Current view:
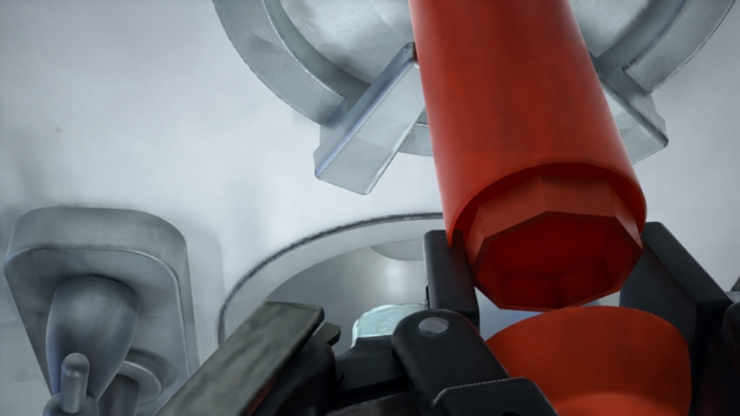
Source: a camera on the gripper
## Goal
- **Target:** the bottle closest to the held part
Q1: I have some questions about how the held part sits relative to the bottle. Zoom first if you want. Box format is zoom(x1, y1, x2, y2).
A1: zoom(370, 46, 740, 416)
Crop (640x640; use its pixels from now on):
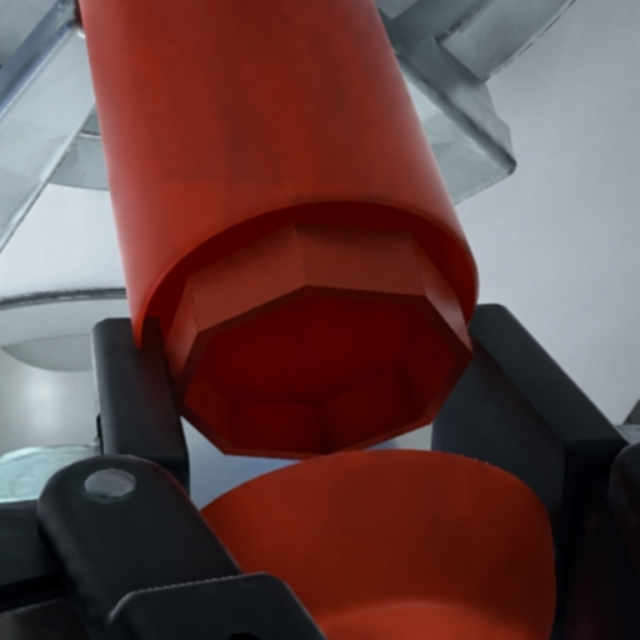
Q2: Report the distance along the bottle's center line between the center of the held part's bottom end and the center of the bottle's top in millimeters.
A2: 16.6 mm
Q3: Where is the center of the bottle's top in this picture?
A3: (319, 380)
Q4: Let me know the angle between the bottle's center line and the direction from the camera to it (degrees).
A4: 54°
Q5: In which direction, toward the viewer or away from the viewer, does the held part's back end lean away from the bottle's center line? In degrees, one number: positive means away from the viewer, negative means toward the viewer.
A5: -1
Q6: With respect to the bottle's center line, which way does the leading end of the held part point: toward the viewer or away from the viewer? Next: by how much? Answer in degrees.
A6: away, 1°
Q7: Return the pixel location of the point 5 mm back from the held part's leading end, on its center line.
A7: (361, 604)
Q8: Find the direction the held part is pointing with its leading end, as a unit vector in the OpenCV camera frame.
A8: [-0.01, -0.75, 0.66]
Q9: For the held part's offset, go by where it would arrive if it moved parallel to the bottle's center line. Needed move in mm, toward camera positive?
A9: 5.2 mm
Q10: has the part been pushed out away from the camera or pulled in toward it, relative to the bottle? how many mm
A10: pushed out away from the camera, 5.2 mm
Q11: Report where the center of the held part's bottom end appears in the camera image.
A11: (352, 556)
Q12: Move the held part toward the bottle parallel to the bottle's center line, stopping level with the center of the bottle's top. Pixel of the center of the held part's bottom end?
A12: (323, 410)
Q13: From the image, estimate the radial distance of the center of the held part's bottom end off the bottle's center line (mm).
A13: 5.2 mm
